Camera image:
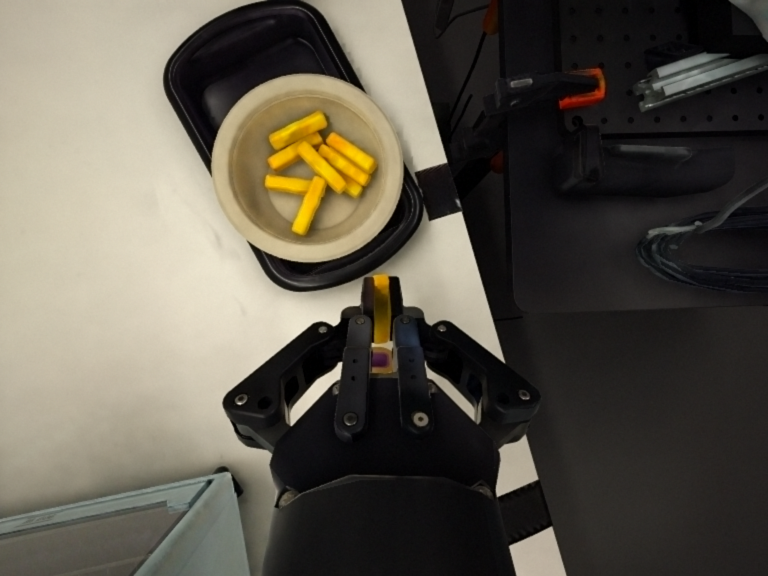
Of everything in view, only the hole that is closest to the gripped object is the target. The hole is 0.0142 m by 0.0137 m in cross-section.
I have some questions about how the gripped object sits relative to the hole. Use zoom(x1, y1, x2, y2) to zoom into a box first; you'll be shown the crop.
zoom(310, 270, 450, 410)
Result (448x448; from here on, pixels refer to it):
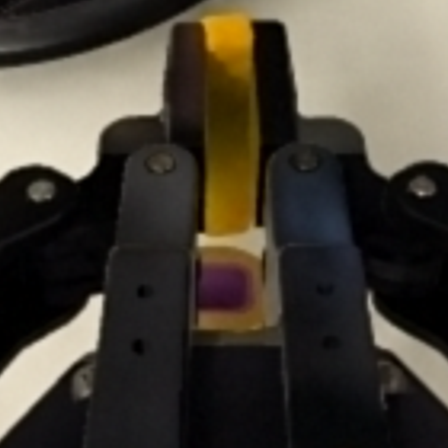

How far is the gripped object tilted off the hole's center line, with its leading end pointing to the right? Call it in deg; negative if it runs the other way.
+1

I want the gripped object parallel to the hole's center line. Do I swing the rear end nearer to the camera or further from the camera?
Further

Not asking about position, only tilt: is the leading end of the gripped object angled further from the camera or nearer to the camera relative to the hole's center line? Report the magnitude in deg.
4° further

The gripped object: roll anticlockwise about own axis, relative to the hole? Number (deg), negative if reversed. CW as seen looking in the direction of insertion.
+7

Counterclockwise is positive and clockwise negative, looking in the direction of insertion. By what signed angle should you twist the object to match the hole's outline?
-7°

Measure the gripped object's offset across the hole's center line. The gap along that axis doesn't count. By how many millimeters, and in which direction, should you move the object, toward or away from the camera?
5 mm away from the camera

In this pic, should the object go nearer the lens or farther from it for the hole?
Farther

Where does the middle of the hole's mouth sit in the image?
[217, 288]

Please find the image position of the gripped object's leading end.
[223, 221]

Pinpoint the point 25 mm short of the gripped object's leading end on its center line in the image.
[225, 137]

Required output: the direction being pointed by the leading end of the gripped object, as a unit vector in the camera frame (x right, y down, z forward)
[-0.03, 0.79, 0.61]

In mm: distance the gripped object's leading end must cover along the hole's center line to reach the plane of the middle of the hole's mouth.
26 mm

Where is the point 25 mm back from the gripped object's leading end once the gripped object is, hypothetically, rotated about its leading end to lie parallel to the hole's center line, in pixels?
[227, 131]

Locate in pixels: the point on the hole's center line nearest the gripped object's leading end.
[220, 206]

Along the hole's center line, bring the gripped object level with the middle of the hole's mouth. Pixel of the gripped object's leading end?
[219, 304]
